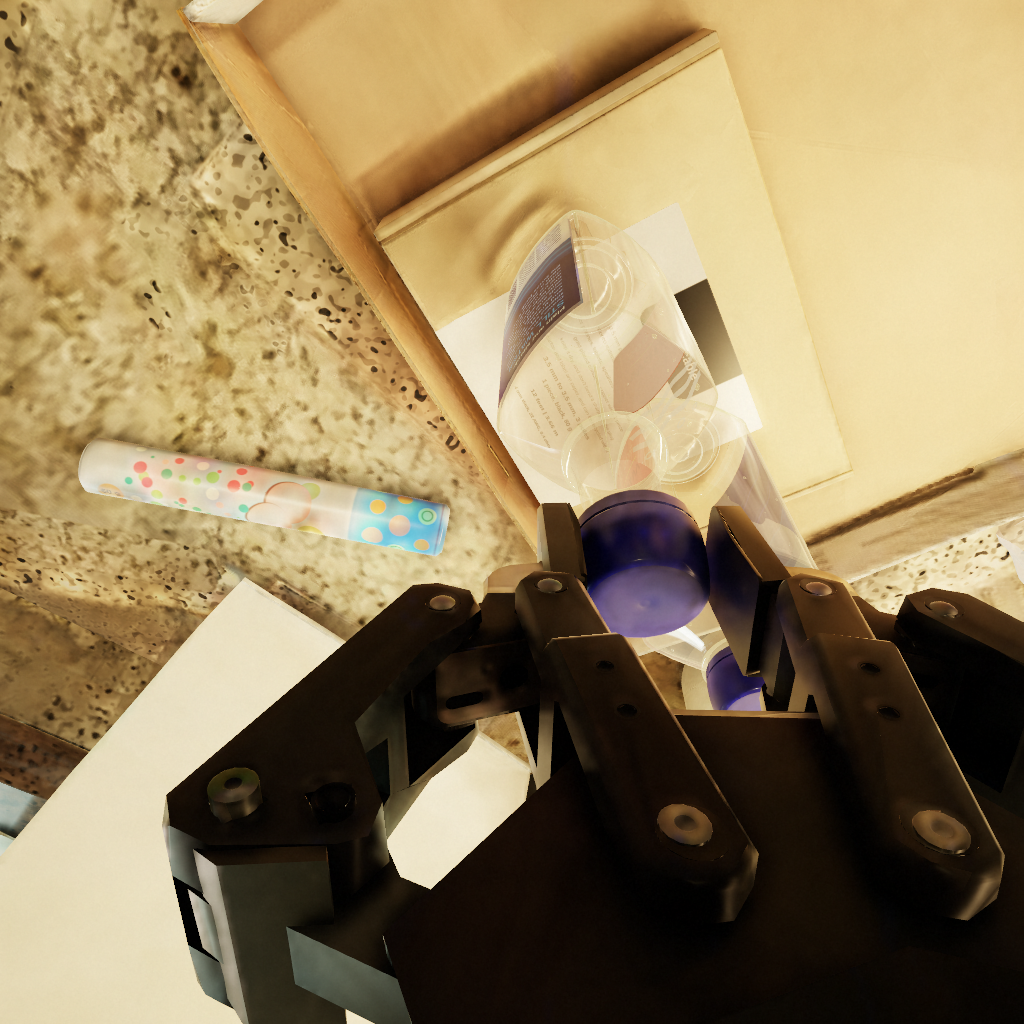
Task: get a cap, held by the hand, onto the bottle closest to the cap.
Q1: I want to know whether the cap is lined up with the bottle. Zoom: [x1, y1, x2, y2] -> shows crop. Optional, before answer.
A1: [520, 320, 850, 650]
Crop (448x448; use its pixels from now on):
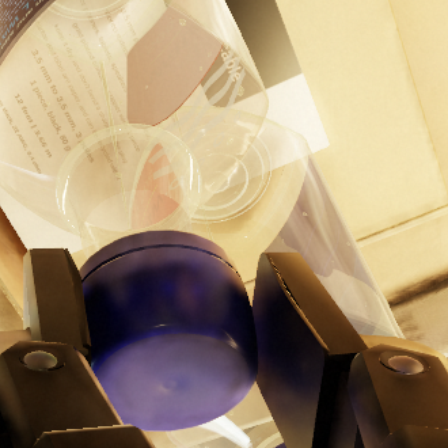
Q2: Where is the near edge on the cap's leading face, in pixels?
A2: (143, 228)
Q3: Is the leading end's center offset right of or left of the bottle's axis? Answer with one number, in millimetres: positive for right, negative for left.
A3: 1.6
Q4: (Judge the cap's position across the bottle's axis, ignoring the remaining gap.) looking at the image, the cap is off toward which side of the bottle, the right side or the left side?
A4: the right side
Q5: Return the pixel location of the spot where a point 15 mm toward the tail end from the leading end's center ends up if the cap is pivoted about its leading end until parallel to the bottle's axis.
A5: (164, 342)
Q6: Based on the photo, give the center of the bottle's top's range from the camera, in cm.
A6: 20.7 cm
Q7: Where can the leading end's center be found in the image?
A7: (154, 288)
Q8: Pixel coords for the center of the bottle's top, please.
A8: (136, 238)
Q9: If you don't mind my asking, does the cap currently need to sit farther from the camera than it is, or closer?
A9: farther
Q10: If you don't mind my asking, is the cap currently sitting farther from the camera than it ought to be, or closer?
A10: closer
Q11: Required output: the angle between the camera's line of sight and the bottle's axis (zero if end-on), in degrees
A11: 35
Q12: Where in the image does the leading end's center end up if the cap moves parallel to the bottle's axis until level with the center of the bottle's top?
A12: (138, 206)
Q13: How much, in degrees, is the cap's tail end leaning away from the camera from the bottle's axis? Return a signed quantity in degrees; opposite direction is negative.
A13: 9
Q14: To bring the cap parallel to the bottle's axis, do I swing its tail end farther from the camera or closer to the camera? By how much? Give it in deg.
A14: 9° closer
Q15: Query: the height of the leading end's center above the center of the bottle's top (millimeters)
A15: 27.1
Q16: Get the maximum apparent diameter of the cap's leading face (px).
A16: 170
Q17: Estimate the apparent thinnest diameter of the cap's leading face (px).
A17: 114
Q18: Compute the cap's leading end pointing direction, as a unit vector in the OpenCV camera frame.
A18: [0.00, -0.70, 0.71]
